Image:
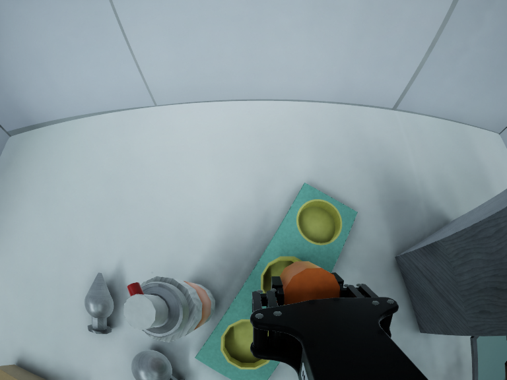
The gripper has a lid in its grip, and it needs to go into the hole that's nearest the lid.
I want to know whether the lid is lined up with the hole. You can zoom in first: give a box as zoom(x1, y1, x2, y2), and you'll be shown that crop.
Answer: zoom(230, 240, 350, 360)
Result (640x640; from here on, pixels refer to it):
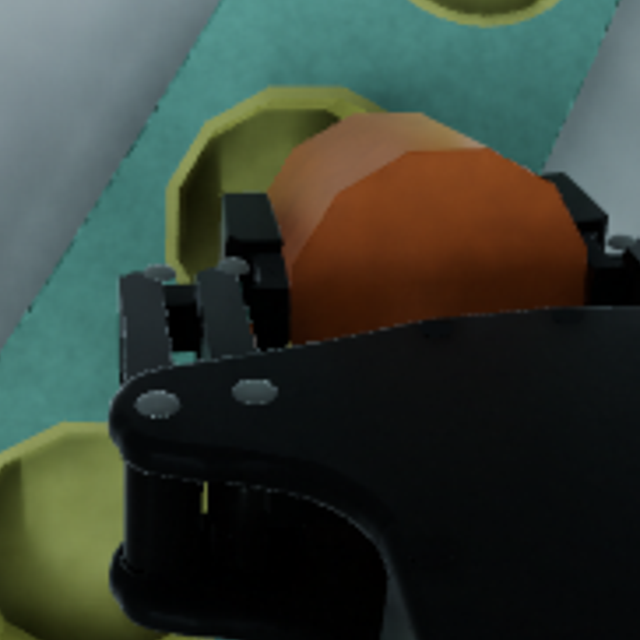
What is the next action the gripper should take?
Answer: Tilt the lid's rear end 16° toward the top of the picture, pivoting on its leading end. Move the lid 10.4 mm to the left and 3.1 mm toward the top of the picture. Then push it straight in.
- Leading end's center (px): (381, 235)
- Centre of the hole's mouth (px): (308, 223)
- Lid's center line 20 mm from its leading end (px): (409, 263)
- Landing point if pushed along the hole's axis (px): (366, 238)
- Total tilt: 16°
